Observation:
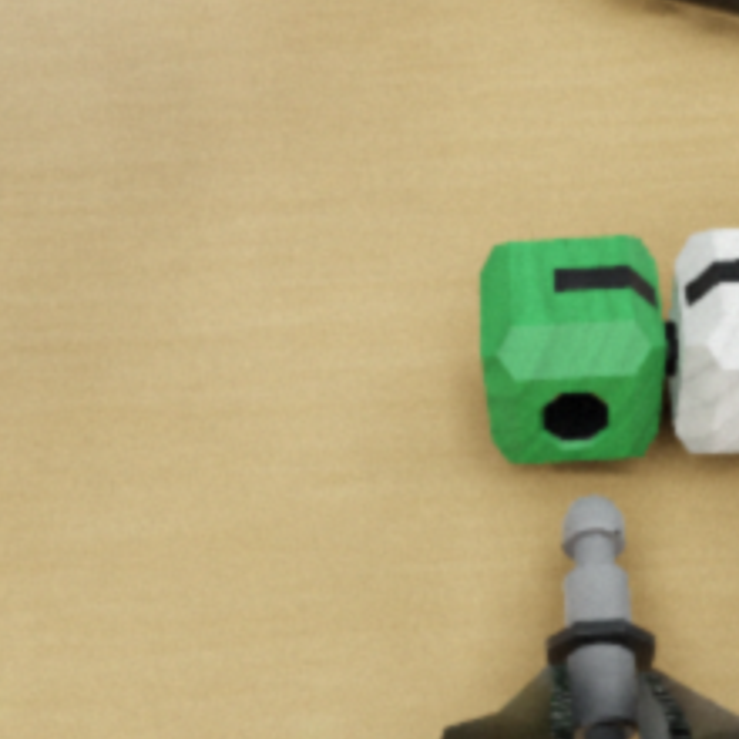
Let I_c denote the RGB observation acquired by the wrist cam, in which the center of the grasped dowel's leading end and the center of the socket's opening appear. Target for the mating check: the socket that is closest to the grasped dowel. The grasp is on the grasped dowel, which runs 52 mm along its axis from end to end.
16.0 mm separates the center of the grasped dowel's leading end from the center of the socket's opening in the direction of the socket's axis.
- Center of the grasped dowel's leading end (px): x=592, y=509
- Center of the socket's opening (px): x=575, y=420
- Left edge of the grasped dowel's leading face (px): x=564, y=511
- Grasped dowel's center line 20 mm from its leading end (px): x=598, y=618
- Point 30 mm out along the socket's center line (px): x=585, y=577
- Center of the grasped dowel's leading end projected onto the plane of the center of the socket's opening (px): x=586, y=429

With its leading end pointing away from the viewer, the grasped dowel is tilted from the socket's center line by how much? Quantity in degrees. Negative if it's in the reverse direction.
1

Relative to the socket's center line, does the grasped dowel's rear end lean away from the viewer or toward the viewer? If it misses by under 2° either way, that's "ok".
ok

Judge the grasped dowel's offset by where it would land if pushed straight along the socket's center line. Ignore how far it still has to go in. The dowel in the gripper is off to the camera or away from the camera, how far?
Away from the camera, 2.3 mm.
